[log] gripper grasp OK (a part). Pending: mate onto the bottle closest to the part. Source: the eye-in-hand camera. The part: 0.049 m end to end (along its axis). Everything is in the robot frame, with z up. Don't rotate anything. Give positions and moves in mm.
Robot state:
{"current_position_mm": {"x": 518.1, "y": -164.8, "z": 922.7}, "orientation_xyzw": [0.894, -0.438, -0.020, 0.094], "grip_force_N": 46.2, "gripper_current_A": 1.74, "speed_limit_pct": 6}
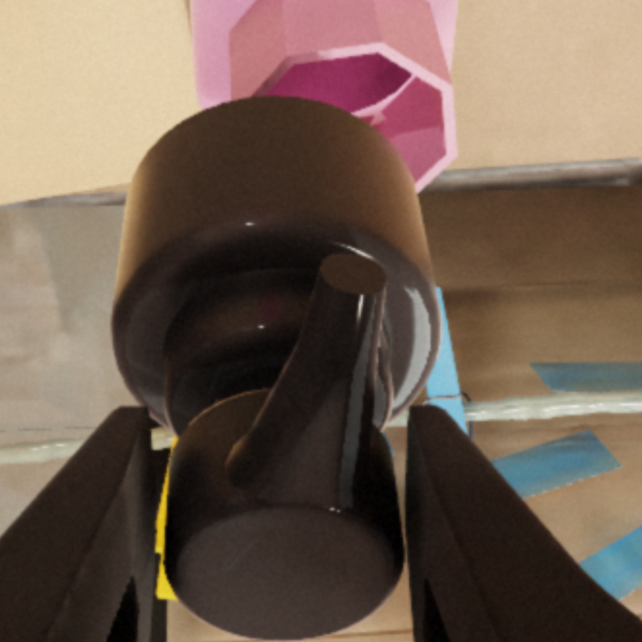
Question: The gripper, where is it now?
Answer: {"x": 518.1, "y": -164.8, "z": 922.7}
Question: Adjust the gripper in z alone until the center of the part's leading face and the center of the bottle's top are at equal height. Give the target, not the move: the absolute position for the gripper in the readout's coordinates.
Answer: {"x": 518.1, "y": -164.8, "z": 911.0}
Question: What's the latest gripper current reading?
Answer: 1.74 A
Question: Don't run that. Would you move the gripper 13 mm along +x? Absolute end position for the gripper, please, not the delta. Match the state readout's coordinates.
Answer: {"x": 531.1, "y": -164.8, "z": 922.7}
